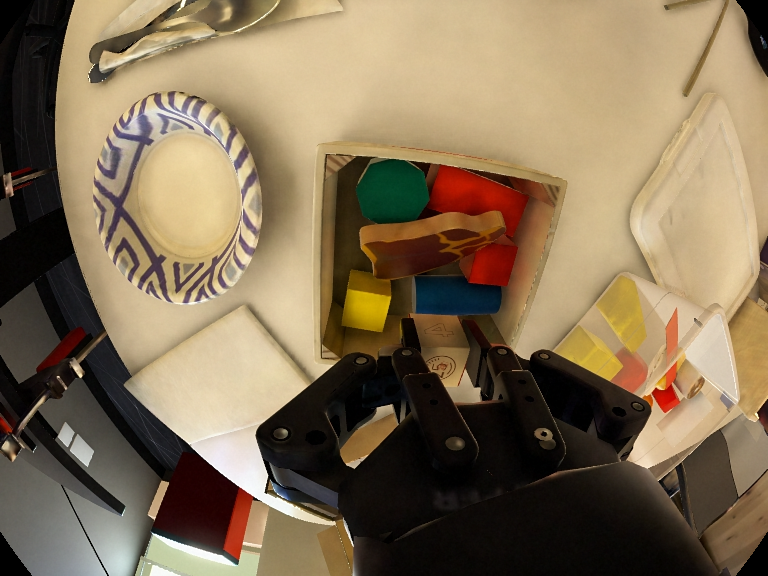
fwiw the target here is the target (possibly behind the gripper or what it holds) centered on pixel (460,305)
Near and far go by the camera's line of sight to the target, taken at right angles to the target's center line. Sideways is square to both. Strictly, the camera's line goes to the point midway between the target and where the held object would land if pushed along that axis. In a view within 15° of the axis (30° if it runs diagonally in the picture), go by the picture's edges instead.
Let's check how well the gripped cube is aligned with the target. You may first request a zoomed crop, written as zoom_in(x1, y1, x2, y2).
zoom_in(270, 180, 570, 480)
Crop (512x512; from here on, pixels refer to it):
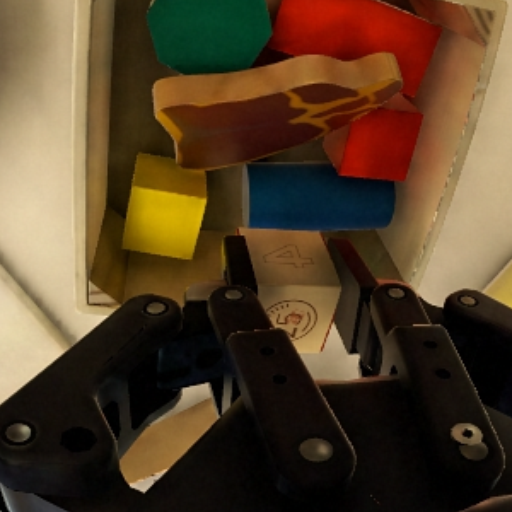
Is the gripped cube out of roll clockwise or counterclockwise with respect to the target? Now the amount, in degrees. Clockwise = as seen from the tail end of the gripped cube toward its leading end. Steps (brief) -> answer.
Across its leading end, its midline runs from [229, 260] to [312, 264]
Matched to the target, that would run from [229, 264] to [312, 261]
So it's rolled about 6° clockwise
Final answer: 6 deg clockwise
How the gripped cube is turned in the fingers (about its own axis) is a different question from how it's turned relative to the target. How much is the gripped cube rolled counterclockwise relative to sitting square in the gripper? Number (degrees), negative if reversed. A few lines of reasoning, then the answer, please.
Across its leading end, its midline runs from [229, 260] to [312, 264]
Square in the fingers, that would run from [229, 263] to [312, 261]
So it's rolled about 5° clockwise
Final answer: -5
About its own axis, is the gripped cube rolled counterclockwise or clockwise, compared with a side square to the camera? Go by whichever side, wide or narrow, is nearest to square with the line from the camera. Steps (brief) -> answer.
Across its leading end, its midline runs from [229, 260] to [312, 264]
Square to the camera, that would run from [230, 273] to [312, 251]
So it's rolled about 22° clockwise
Final answer: clockwise
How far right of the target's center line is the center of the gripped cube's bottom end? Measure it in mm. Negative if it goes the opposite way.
-24.6
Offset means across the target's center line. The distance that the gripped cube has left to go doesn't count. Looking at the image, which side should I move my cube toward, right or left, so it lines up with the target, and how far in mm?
Right, 24.6 mm
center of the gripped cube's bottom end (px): [271, 262]
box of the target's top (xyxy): [248, 200, 397, 228]
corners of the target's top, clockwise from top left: [249, 204], [397, 200], [392, 223], [248, 228]
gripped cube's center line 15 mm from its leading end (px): [278, 290]
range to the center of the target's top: 21.6 cm
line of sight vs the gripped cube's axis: 39 deg
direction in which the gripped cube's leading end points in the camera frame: [-0.04, -0.49, 0.87]
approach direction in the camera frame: [-0.02, -0.47, 0.88]
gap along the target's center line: 29.6 mm
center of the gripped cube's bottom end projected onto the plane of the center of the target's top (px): [260, 218]
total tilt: 2 deg
